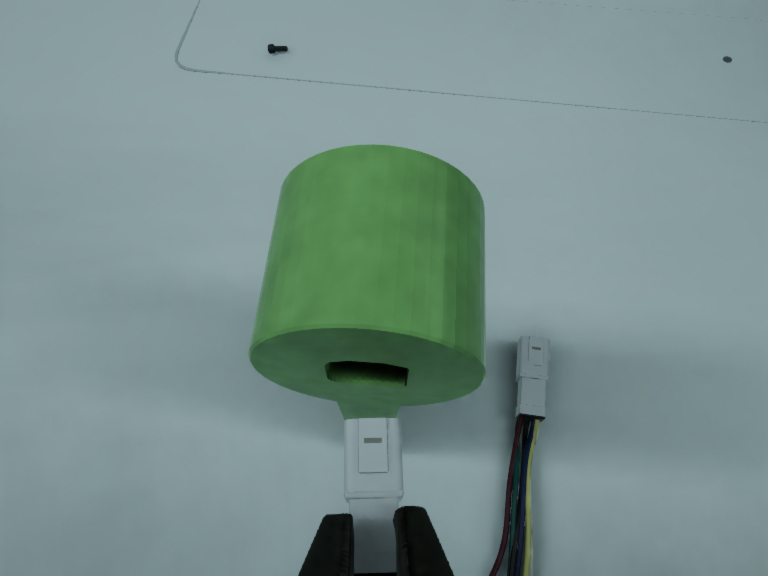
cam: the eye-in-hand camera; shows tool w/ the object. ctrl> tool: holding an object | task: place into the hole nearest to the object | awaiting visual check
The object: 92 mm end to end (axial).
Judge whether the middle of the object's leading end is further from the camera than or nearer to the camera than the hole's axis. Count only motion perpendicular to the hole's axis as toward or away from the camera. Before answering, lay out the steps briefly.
Leading end at [372, 421], hole at [366, 374]
Gap along the axis ≈ 8.5 mm
Pushed straight in, it lands at [376, 379]
Its miss has a component of 4.4 px further from the camera
Scale that way ≈ 1.58 px/mm
Offset = 4.4 / 1.58 = 2.8 mm
=> further
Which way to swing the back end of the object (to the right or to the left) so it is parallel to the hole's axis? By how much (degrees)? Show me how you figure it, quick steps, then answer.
Leading end at [372, 421]
20 mm back along its center line: [370, 533]
If it were straight, that would be at [363, 533]
The difference has a component of 6.7 px to the right
At about 5.62 px/mm, that's 6.7 / 5.62 = 1.2 mm
Its back end leans asin(1.2 / 20) = 3° that way, so its leading end points to the left
=> 3° left
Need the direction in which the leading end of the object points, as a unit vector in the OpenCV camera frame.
[0.02, -0.89, 0.45]
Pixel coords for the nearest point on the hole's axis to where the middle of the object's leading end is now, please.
[362, 417]
